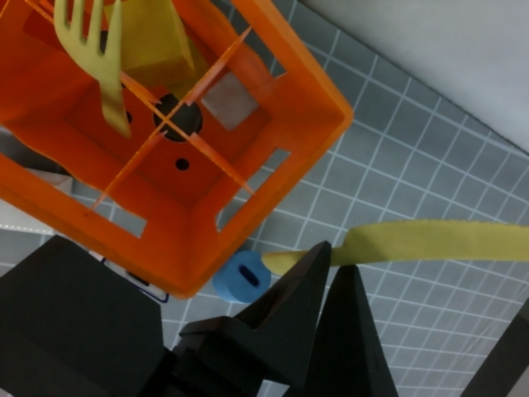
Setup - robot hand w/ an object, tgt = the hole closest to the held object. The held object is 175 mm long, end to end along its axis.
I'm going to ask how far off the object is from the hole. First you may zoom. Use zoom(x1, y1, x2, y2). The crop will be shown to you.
zoom(220, 200, 340, 320)
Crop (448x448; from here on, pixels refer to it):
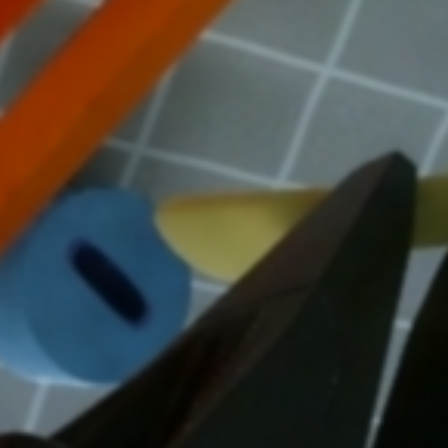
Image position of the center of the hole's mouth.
(110, 283)
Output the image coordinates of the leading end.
(175, 242)
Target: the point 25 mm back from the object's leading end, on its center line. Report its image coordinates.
(231, 234)
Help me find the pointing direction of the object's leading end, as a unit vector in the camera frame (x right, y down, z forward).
[-0.44, 0.28, 0.86]
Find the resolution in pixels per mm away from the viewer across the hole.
3.7
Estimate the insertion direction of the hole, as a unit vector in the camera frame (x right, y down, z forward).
[-0.49, 0.30, 0.82]
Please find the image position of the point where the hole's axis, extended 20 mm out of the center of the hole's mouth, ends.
(149, 277)
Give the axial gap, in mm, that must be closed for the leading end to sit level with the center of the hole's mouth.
30.2 mm
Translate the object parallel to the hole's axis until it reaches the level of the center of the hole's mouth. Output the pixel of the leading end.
(114, 253)
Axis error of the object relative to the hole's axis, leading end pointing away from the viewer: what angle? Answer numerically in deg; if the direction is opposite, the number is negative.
4
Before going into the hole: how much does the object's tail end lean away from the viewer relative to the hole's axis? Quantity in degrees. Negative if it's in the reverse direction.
-4
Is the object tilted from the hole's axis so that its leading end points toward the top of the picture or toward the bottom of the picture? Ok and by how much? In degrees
1 degree up
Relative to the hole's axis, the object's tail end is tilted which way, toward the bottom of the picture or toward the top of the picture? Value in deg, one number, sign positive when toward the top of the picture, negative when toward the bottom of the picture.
-1
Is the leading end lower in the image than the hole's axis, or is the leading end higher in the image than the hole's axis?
higher
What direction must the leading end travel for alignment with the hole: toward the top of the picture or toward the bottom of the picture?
down
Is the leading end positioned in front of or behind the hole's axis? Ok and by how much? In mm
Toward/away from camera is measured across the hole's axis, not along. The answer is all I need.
2.2 mm behind
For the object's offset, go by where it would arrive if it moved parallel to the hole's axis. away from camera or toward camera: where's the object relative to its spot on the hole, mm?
away from camera, 2.2 mm
